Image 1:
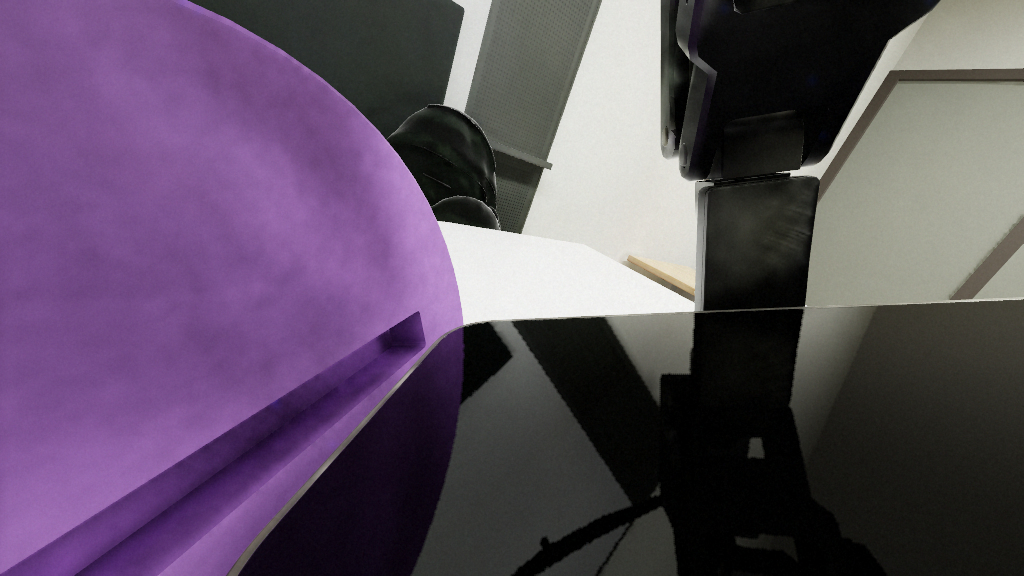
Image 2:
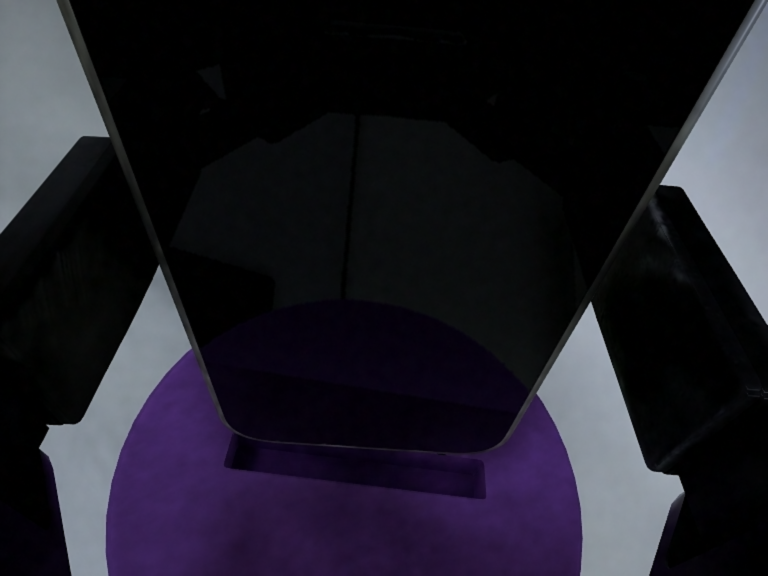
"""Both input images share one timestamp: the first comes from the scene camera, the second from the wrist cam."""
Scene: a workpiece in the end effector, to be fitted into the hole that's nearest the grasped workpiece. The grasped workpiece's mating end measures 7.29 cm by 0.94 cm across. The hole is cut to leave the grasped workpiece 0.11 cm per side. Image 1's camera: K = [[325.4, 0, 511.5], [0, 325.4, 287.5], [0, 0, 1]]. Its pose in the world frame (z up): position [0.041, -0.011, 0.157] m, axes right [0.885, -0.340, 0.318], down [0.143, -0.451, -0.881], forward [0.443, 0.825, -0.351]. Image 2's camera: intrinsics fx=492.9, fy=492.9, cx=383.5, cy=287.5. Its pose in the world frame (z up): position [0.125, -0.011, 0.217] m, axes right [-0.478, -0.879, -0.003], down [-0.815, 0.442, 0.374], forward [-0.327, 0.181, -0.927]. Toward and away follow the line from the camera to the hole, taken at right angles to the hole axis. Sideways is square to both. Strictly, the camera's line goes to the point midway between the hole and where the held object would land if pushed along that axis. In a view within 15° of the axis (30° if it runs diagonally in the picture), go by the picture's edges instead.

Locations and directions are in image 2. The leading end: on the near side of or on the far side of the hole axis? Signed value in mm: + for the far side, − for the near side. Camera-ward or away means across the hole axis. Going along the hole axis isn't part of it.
3.1
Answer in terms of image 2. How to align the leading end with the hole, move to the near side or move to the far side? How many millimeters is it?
3.1 mm to the near side
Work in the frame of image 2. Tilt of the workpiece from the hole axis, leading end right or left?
right
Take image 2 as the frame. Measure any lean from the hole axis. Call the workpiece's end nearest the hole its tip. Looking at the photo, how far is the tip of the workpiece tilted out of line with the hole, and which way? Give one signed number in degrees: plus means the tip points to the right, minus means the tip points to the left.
4°
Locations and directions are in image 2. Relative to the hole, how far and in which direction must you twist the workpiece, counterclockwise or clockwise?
Twist it 2° clockwise.
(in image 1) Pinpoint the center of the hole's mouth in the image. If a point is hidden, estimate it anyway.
(322, 402)
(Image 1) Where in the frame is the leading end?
(383, 421)
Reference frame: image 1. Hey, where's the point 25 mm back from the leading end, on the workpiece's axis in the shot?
(515, 426)
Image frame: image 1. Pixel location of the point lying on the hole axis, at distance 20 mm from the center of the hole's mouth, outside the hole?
(410, 409)
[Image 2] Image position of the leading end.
(364, 433)
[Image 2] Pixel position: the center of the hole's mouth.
(358, 463)
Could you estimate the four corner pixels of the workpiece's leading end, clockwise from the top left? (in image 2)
(258, 410), (472, 425), (475, 457), (251, 442)
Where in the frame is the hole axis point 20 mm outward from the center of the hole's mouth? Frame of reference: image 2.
(366, 433)
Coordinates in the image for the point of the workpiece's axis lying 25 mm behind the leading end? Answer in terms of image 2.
(369, 386)
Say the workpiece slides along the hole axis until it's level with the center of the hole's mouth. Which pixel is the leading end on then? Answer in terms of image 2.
(359, 453)
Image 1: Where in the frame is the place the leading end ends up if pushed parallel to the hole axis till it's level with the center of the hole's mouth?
(326, 416)
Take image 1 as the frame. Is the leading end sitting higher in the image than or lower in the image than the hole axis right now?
lower
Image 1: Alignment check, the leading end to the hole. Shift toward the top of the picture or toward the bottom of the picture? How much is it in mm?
2.4 mm up
